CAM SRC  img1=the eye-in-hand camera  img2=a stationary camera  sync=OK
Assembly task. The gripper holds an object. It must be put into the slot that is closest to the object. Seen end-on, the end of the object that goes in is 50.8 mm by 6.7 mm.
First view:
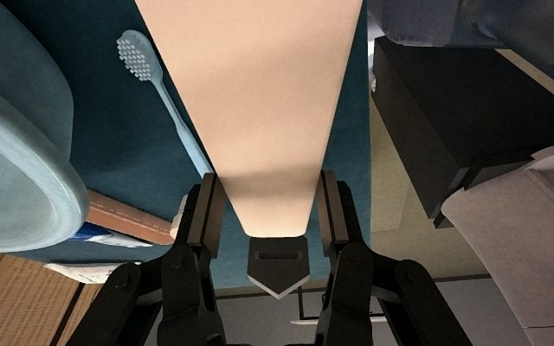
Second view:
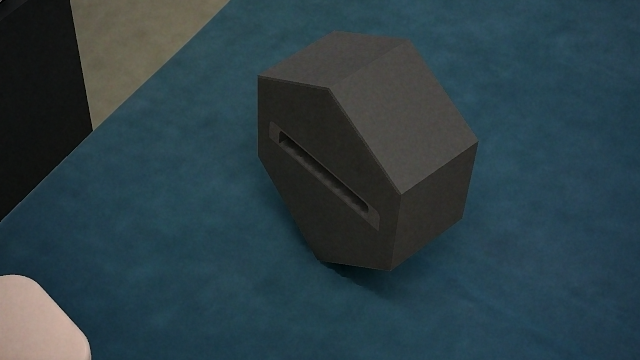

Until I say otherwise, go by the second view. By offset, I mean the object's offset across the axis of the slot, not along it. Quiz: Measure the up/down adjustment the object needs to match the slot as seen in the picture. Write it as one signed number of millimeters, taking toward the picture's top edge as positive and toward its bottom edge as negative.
-9.3 mm
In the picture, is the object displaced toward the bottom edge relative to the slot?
No
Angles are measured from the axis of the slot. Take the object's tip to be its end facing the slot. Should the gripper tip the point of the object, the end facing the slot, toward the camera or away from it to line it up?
Toward the camera
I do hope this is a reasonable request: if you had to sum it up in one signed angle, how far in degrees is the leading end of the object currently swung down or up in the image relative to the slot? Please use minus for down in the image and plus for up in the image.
-2°
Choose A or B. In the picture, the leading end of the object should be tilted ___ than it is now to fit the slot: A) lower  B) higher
B
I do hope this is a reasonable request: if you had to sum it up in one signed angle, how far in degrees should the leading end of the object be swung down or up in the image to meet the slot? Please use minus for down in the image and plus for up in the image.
+2°
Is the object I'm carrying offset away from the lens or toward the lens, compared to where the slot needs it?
It's offset toward the lens.
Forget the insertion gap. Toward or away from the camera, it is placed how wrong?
Too much toward the camera
